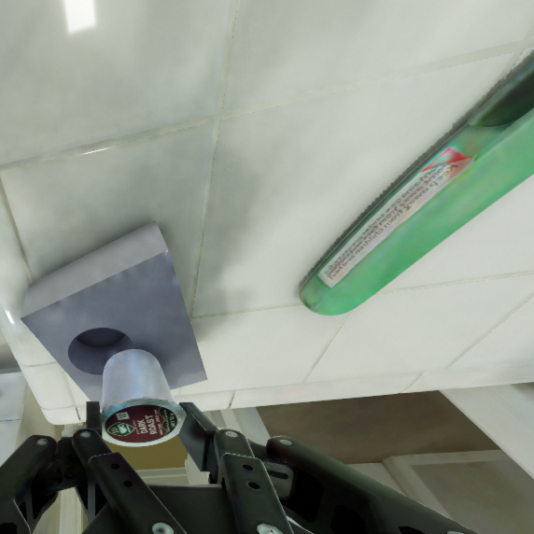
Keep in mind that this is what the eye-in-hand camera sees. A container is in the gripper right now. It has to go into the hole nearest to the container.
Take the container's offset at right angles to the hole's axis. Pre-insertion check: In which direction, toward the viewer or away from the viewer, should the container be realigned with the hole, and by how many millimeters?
Toward the viewer, 15.5 mm

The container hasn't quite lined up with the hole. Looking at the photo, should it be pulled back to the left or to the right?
It should be pulled back to the left.

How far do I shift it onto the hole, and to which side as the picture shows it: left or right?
18.5 mm to the left
